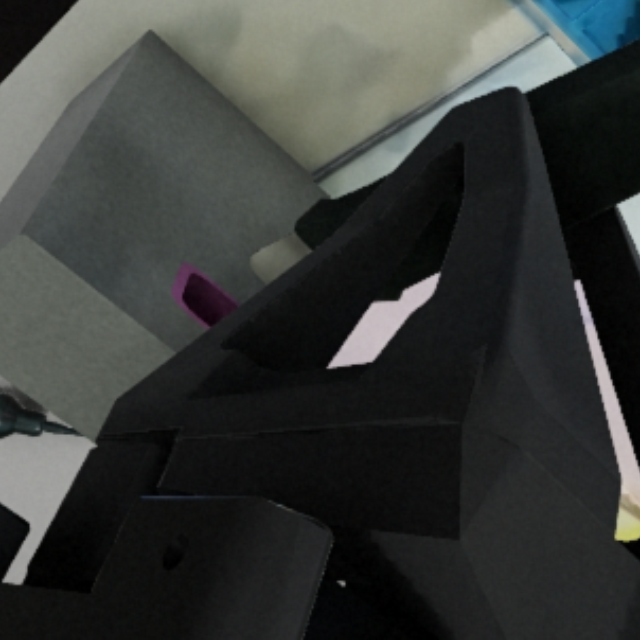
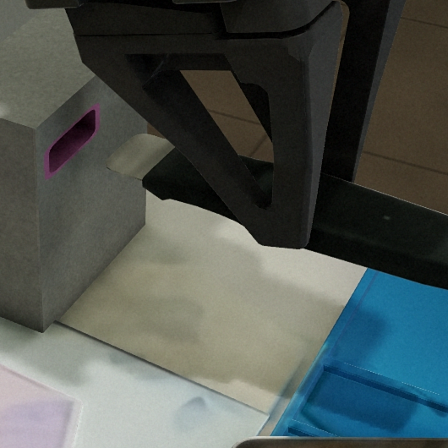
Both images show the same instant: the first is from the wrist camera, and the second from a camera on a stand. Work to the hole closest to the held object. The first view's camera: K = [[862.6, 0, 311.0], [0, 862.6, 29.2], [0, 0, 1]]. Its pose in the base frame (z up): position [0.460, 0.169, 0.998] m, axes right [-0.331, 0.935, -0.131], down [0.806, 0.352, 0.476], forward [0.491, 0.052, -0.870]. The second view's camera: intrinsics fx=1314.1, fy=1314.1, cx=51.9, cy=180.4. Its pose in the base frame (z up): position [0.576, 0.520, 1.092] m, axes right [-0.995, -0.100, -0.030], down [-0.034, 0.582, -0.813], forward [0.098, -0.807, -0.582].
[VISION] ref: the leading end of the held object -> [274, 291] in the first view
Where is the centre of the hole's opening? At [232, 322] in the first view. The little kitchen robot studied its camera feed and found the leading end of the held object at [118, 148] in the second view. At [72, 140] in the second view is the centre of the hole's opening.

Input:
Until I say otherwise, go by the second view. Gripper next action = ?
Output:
Tilt the held object's back end 5.8 degrees away from the camera, pivoting on its leading end. Move the held object 2.0 mm down in the image. Then slide it straight in.
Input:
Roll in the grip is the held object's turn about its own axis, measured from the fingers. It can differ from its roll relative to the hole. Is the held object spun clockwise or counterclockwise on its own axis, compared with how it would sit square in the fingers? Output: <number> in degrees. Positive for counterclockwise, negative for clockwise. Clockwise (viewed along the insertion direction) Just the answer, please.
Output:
0.5
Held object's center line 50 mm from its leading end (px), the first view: [474, 195]
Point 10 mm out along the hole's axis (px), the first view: [263, 302]
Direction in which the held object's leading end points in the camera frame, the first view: [-0.75, 0.48, 0.44]
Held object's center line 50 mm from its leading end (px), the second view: [264, 195]
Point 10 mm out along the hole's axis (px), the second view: [100, 149]
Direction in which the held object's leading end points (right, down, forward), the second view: [-0.80, -0.28, 0.53]
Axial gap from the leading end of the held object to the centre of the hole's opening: 15.3 mm
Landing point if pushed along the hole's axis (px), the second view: [75, 134]
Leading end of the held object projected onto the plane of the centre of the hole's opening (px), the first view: [225, 322]
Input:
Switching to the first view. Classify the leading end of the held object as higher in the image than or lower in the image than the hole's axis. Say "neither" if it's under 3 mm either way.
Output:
neither
